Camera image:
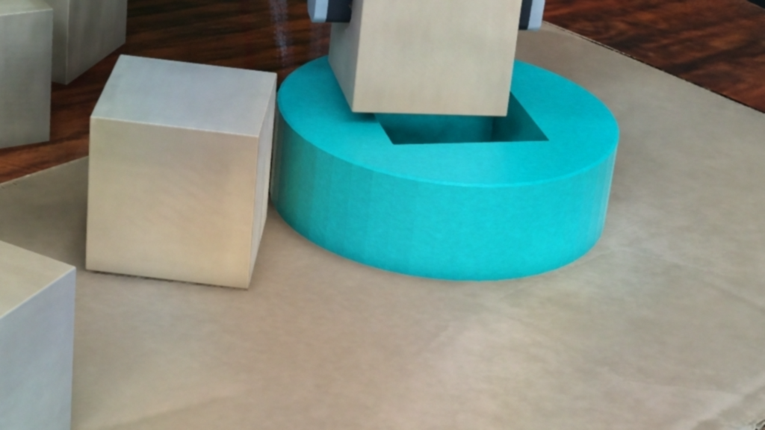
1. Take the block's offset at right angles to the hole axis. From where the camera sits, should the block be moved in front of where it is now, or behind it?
in front
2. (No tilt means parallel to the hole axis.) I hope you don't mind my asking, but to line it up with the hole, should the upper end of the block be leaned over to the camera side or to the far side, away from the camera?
Camera side
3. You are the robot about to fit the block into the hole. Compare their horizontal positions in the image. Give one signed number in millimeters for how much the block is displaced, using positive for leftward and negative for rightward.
+14 mm
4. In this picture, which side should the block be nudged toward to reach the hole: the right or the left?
It should be nudged toward the right.
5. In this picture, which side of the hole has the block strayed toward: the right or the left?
It has strayed toward the left.
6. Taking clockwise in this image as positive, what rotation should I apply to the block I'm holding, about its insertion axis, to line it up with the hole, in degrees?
-5°
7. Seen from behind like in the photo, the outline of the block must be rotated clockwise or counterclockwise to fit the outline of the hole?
counterclockwise
